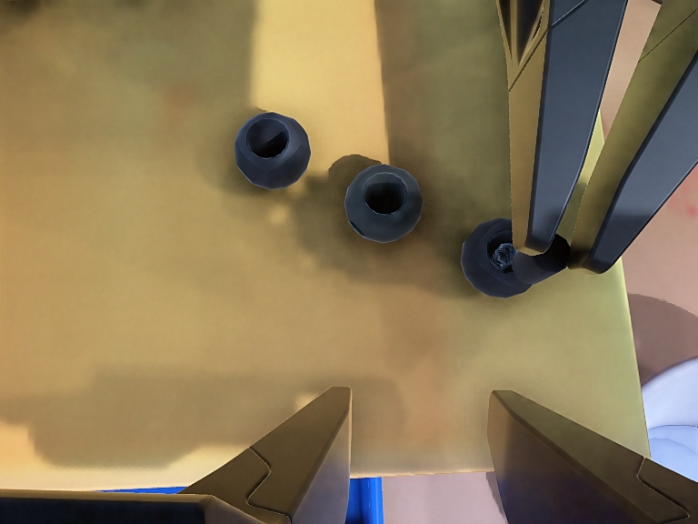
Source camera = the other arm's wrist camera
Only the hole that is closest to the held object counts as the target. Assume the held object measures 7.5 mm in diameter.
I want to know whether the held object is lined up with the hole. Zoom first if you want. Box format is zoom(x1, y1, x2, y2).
zoom(440, 200, 590, 350)
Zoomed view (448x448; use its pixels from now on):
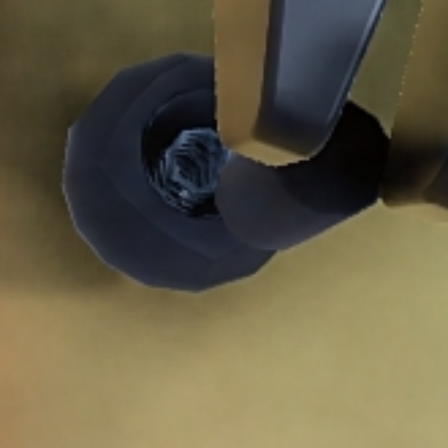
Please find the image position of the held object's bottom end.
[268, 197]
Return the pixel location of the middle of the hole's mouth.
[209, 152]
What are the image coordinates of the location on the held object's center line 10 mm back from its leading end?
[319, 164]
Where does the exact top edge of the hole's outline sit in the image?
[206, 89]
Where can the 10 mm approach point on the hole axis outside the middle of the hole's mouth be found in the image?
[252, 120]
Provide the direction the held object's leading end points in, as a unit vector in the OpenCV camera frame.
[0.00, 0.22, 0.98]
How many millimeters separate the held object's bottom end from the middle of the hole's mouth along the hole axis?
2.6 mm
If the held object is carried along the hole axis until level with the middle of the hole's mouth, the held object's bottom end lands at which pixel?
[256, 204]
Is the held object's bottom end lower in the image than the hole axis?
yes
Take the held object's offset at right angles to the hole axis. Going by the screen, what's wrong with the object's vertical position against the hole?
It's low
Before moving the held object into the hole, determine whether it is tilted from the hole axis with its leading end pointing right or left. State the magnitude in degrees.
left, 1 degree
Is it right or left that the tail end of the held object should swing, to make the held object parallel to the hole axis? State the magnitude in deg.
left, 1 degree
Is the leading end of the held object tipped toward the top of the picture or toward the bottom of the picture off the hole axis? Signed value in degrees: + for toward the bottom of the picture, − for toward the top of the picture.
2
